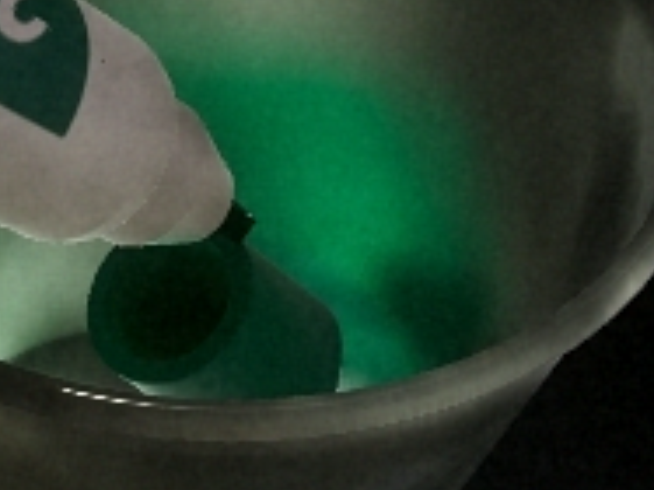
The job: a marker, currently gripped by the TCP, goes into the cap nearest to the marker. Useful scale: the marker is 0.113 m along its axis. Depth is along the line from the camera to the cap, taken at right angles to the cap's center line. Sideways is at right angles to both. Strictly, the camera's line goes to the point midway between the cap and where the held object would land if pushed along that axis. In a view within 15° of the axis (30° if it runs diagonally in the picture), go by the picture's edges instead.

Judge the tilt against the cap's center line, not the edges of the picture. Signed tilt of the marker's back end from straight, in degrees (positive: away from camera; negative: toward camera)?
+6°

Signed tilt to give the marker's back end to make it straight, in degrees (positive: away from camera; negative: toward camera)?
-6°

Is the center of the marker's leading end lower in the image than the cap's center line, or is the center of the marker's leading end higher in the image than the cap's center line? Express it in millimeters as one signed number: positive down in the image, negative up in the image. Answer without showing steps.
-8.8

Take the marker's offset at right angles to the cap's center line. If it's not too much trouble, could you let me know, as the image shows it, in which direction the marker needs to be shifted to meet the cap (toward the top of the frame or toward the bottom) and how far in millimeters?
Toward the bottom of the frame, 8.8 mm

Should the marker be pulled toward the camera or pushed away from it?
pushed

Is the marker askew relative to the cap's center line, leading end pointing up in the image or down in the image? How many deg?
10° up

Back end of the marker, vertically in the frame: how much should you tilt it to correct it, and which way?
10°, up

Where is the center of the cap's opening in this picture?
(166,296)

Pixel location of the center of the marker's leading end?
(239,222)

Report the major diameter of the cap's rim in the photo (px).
141

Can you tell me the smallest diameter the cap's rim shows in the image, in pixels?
114

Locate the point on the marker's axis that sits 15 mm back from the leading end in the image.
(129,161)

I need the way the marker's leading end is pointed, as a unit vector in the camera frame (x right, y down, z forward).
[0.69, 0.23, 0.69]

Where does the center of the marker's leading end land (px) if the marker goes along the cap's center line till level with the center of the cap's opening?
(267,249)

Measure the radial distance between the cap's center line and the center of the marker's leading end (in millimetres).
10.0
